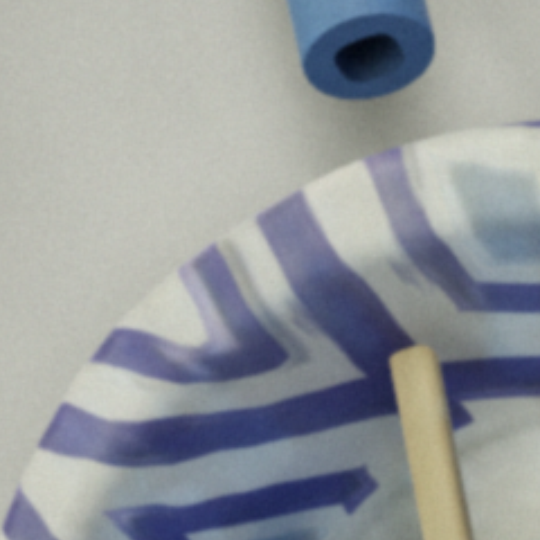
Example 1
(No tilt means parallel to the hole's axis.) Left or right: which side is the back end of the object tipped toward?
Left

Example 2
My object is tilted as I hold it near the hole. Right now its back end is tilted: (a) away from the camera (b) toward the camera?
b

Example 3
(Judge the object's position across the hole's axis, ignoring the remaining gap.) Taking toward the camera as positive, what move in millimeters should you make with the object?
7 mm

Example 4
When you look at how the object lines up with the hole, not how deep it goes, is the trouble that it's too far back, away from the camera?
Yes

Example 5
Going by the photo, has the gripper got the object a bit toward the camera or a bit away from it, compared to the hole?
A bit away from the camera, 7 mm.

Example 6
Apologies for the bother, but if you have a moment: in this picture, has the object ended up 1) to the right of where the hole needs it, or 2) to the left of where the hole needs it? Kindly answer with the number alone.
2
